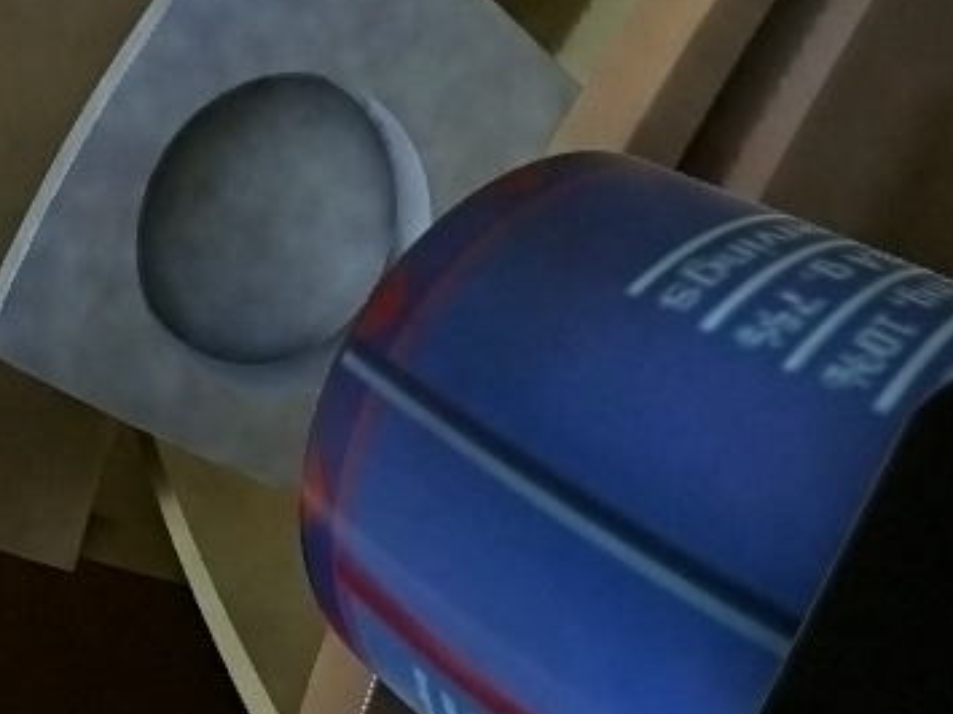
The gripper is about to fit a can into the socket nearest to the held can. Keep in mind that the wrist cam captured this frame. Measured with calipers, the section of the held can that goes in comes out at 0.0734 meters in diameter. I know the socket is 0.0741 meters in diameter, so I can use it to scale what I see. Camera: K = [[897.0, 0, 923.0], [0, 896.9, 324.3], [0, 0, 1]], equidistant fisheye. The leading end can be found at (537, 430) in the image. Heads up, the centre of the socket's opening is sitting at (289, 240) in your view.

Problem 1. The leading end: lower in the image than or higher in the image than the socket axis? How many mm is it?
higher, 0.3 mm
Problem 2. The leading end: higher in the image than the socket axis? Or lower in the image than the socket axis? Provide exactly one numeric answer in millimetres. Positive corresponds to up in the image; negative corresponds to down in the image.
0.3
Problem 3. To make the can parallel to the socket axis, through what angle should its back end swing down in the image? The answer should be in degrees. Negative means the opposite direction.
-11
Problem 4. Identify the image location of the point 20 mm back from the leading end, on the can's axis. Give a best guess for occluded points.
(655, 503)
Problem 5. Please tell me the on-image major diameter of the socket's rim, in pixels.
329 px
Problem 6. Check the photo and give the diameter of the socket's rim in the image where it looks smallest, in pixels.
288 px
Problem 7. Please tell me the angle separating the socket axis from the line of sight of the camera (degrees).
20°
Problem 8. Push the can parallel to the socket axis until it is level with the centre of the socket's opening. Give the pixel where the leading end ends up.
(292, 238)
